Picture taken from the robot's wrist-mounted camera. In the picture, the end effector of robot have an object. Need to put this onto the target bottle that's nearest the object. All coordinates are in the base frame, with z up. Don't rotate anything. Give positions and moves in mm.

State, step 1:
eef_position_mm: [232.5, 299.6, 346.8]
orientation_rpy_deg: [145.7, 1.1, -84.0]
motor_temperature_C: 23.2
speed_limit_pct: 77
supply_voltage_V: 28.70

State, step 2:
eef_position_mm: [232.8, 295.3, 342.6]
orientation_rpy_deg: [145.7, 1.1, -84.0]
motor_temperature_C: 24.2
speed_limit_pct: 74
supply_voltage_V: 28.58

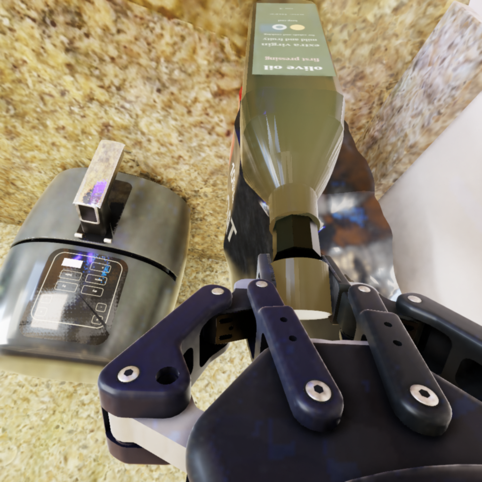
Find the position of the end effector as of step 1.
[232.5, 299.6, 346.8]

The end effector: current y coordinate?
295.3

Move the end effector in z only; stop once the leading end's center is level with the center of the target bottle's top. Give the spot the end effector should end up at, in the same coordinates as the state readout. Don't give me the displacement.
[232.8, 295.3, 336.0]
